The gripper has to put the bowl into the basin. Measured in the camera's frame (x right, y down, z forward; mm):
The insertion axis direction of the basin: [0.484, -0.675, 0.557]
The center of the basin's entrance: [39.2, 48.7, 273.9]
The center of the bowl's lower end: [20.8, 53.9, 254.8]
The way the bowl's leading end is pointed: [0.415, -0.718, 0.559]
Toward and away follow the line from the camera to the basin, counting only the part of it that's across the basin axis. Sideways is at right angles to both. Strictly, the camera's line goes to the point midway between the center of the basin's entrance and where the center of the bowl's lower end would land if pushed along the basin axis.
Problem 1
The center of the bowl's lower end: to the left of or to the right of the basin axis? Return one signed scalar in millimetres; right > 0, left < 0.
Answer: -9.9

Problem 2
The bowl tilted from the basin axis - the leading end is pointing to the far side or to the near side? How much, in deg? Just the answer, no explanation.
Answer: 1° to the near side

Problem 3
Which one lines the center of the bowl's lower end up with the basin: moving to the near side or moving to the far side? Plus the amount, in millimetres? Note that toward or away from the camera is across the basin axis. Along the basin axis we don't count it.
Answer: 10.0 mm to the far side
